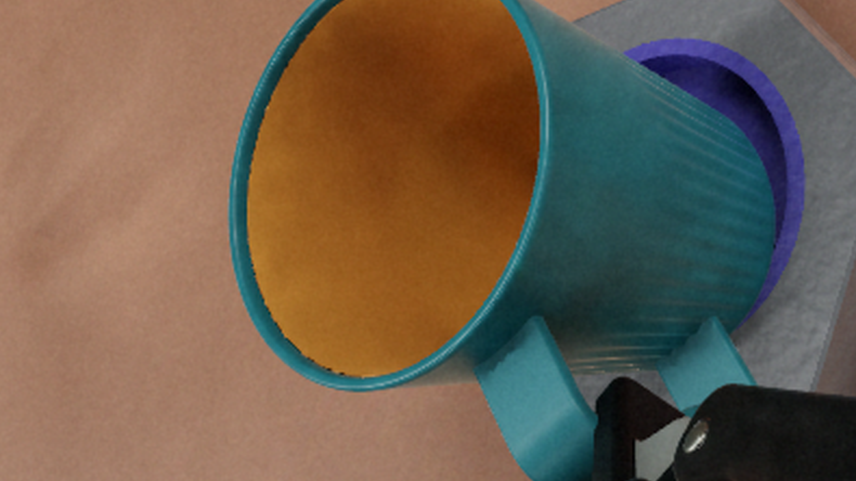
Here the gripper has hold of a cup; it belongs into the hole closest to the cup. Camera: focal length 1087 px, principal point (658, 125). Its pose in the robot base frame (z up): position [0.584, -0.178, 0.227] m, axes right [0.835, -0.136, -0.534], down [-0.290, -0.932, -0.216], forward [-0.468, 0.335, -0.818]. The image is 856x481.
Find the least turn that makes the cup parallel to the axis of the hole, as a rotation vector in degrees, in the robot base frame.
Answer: [0, 0, 0]
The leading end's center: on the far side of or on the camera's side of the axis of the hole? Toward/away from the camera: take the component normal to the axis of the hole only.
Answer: Camera's side
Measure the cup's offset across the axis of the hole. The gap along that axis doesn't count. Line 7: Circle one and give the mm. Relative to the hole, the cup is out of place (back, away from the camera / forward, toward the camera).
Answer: Forward, toward the camera, 4 mm
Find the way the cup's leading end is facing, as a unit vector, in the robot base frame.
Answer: [0.00, 0.01, -1.00]
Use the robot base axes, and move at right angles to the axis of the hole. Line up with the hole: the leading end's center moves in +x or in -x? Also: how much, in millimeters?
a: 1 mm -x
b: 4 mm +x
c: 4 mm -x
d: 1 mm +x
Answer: d
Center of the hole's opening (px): (656, 194)
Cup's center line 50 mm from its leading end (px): (535, 202)
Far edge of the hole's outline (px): (548, 165)
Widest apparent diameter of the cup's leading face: 269 px
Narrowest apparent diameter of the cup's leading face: 224 px
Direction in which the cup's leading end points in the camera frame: [0.53, 0.21, 0.82]
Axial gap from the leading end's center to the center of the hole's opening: 0 mm
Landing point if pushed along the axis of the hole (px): (657, 232)
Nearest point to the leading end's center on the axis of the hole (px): (655, 194)
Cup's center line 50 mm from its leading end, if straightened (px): (534, 200)
